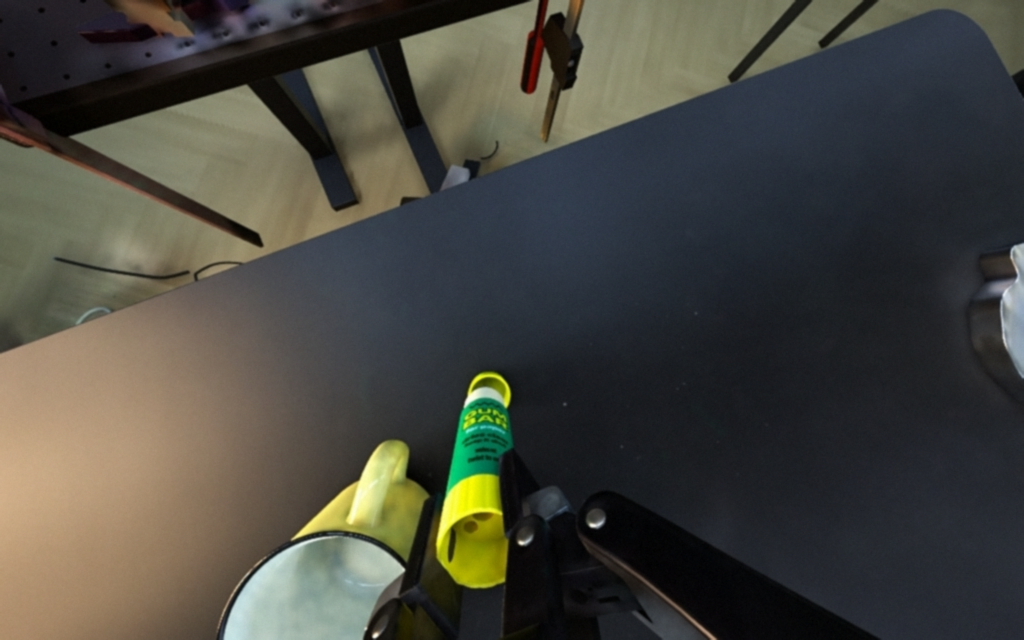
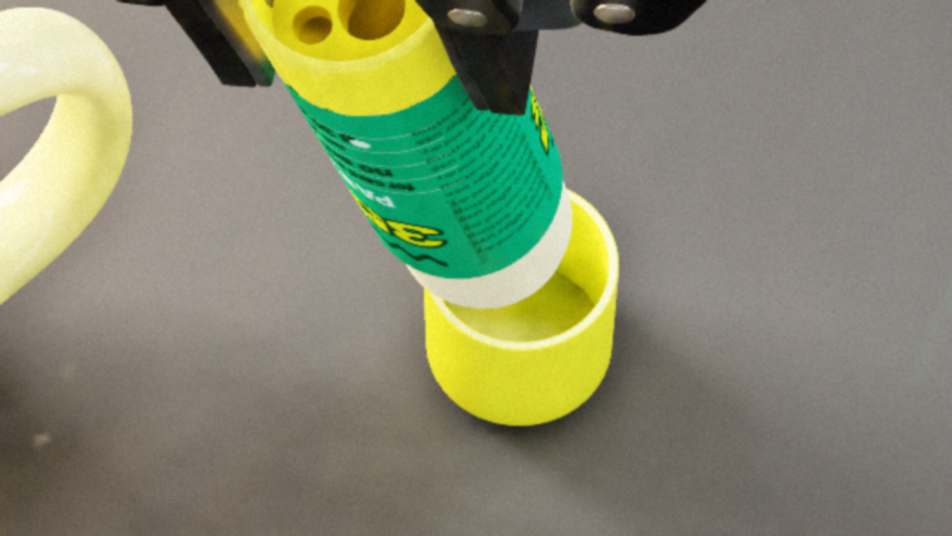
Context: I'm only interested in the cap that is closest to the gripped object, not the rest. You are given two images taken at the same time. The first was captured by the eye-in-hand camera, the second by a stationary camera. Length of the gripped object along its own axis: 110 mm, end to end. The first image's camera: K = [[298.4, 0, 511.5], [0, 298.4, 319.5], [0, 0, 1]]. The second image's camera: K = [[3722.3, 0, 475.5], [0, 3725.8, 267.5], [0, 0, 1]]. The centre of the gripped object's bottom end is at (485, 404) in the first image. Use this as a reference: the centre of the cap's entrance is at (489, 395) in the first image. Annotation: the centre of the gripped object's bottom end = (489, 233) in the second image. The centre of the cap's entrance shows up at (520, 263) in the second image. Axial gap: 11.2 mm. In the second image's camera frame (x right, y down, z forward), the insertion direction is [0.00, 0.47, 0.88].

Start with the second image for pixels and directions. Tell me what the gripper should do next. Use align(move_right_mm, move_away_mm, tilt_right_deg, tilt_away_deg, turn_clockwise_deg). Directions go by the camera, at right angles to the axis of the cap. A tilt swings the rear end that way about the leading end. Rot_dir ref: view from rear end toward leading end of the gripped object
align(4.8, 0.8, 9, 10, 0)

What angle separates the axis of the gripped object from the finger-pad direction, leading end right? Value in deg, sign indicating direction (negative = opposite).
0
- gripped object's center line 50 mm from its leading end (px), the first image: (484, 444)
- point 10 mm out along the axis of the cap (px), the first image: (489, 398)
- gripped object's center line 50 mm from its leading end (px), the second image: (431, 122)
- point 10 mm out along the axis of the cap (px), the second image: (521, 232)
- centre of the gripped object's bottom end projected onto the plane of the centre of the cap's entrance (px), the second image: (489, 267)
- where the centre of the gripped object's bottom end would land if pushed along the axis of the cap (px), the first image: (485, 401)

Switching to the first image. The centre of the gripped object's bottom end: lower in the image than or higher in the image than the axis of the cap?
lower

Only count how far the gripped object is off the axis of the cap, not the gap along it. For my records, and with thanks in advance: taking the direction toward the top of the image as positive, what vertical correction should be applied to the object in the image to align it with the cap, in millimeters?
+3.8 mm
